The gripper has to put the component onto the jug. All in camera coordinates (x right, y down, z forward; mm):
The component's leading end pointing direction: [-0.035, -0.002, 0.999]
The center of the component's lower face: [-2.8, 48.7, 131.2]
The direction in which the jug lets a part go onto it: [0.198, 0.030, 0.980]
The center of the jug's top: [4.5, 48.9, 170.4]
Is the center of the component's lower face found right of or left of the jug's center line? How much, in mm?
right, 1 mm

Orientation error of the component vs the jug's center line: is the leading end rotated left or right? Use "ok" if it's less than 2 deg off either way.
left

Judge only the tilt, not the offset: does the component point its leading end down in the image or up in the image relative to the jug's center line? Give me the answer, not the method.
up
